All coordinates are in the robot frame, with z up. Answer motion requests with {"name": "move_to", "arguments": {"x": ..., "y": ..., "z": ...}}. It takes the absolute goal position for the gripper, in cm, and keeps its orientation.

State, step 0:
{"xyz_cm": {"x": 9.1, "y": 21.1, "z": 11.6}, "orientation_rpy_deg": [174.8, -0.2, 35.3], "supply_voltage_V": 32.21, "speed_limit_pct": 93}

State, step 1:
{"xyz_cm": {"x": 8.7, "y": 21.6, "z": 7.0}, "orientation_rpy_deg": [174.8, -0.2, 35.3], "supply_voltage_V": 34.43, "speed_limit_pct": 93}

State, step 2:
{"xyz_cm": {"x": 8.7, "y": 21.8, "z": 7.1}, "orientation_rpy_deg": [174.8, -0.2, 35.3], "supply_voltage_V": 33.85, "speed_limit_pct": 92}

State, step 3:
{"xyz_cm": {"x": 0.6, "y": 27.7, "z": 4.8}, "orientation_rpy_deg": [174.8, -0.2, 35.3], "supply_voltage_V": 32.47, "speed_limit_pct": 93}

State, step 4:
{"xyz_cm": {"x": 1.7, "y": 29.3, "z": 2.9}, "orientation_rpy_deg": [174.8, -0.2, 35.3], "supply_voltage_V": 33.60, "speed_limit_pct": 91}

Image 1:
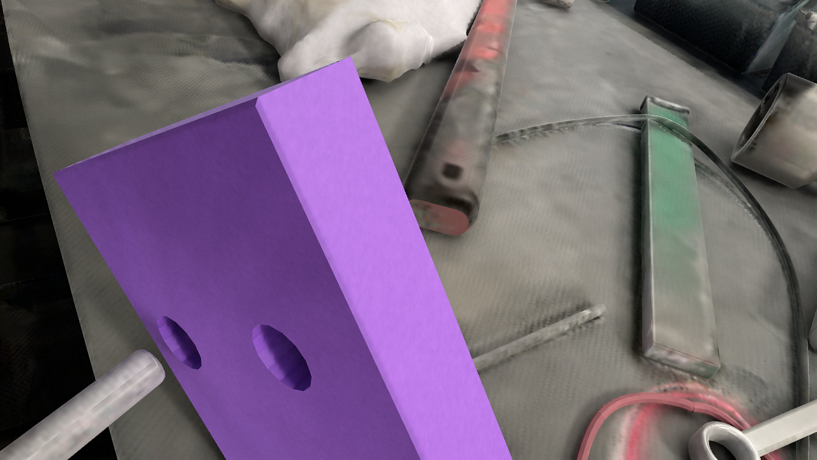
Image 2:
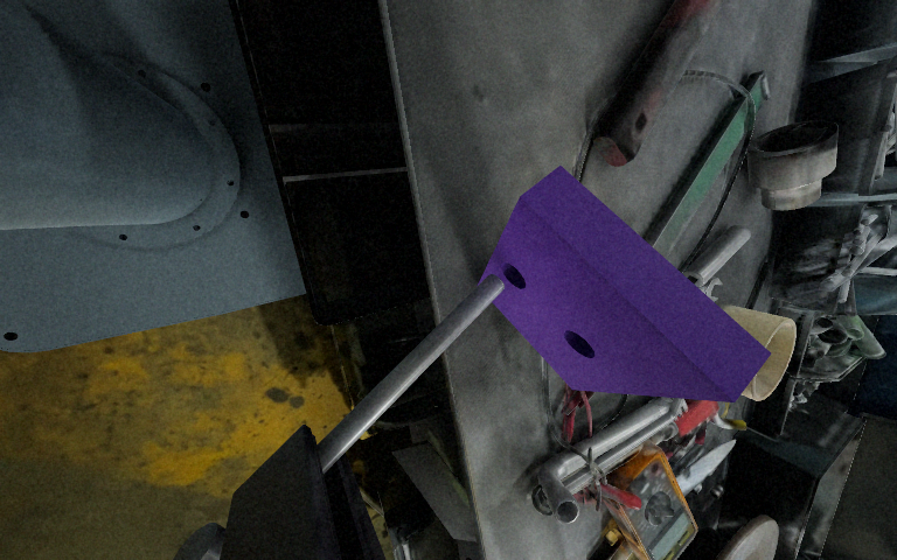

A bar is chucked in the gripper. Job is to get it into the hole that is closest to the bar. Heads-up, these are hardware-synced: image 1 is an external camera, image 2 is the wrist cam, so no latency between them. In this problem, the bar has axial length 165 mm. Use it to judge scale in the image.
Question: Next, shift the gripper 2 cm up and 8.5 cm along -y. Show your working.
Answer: Now at {"x": 1.7, "y": 29.3, "z": 2.9}
Move by {"x": 0.0, "y": -8.5, "z": 2.0}
x: 1.7 + 0.0 = 1.7
y: 29.3 - 8.5 = 20.8
z: 2.9 + 2.0 = 4.9
Answer: {"name": "move_to", "arguments": {"x": 1.7, "y": 20.8, "z": 4.9}}
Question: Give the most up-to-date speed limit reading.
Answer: 91%
